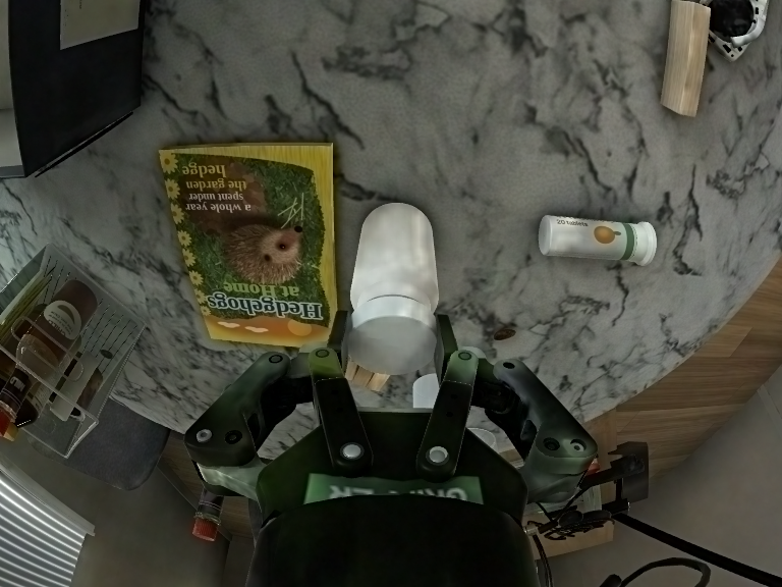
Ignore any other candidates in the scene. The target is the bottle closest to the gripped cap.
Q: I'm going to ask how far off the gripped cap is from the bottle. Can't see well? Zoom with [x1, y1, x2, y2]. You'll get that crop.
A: [350, 230, 490, 370]
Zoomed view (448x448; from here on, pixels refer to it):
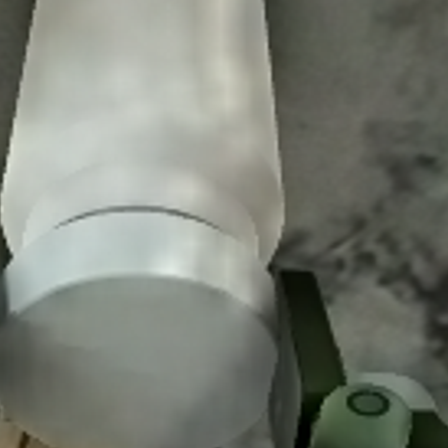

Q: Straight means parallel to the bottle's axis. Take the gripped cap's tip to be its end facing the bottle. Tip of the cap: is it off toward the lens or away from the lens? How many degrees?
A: Toward the lens, 1.6°

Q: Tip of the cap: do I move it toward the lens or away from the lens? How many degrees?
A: Away from the lens, 1.6°

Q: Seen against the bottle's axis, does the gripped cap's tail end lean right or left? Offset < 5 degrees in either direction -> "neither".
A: neither

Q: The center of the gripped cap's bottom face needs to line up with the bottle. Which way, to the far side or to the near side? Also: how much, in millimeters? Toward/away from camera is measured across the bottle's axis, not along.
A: 2.4 mm to the far side
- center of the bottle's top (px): [138, 297]
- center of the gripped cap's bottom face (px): [136, 317]
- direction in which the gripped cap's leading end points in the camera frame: [0.01, -0.67, 0.74]
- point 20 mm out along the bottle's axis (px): [134, 387]
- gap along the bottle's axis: 7.0 mm
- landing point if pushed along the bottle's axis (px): [137, 287]
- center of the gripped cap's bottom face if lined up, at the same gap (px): [137, 327]
